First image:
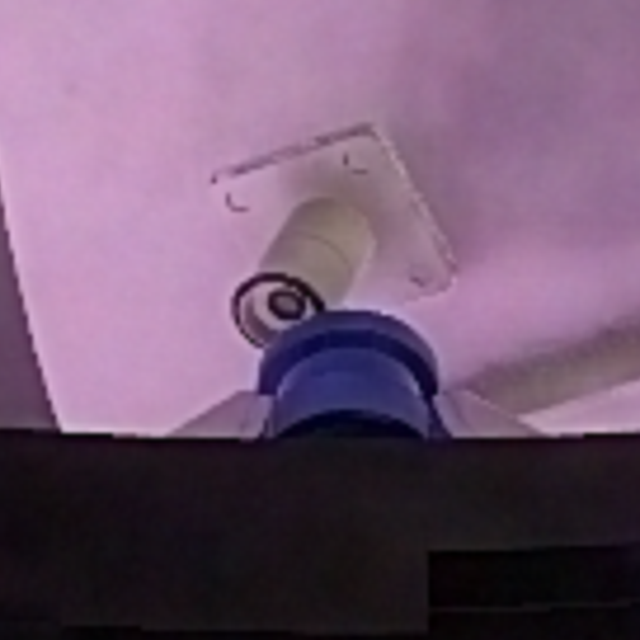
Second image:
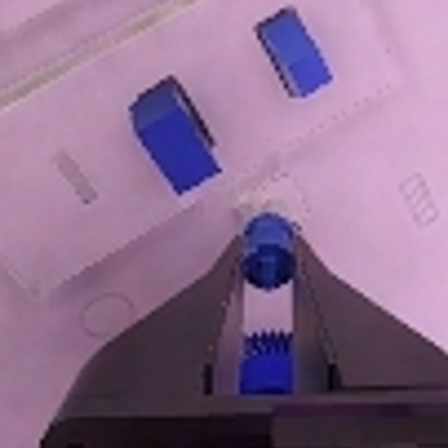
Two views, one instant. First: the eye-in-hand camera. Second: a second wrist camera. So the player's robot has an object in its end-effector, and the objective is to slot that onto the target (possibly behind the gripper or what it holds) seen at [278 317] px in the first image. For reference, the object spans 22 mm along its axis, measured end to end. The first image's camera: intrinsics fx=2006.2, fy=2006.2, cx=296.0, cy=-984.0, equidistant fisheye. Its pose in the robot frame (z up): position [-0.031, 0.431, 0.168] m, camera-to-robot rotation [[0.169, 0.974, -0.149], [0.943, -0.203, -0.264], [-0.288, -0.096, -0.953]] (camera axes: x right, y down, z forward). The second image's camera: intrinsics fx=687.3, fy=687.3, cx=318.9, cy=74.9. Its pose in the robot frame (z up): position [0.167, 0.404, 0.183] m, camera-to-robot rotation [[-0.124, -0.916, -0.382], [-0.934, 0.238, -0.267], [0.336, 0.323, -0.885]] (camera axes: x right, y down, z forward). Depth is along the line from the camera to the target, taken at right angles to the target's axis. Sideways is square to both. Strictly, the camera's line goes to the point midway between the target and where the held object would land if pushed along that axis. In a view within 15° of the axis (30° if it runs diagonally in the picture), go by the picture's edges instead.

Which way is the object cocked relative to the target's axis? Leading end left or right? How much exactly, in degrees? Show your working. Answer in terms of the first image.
Leading end at (348, 378)
10 mm back along its center line: (348, 444)
If it were straight, that would be at (313, 441)
The difference has a component of 31.9 px right
At about 12.88 px/mm, that's 31.9 / 12.88 = 2.5 mm
Its tail end leans asin(2.5 / 10) = 14° that way, so its leading end points left
Answer: 14° left

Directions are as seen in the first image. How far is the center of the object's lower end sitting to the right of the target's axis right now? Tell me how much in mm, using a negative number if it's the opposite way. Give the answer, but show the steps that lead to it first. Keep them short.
Leading end at (348, 378), target at (278, 317)
Gap along the axis ≈ 3.0 mm
Pushed straight on, it lands at (358, 360)
Its miss has a component of 91.0 px right
Scale that way ≈ 12.01 px/mm
Offset = 91.0 / 12.01 = 7.6 mm
Answer: +7.6
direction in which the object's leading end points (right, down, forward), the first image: [0.02, 0.09, 1.00]
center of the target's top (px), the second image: (289, 236)
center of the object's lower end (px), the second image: (268, 236)
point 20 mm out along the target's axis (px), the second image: (312, 278)
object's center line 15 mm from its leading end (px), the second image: (268, 268)
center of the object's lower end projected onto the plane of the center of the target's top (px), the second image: (265, 230)
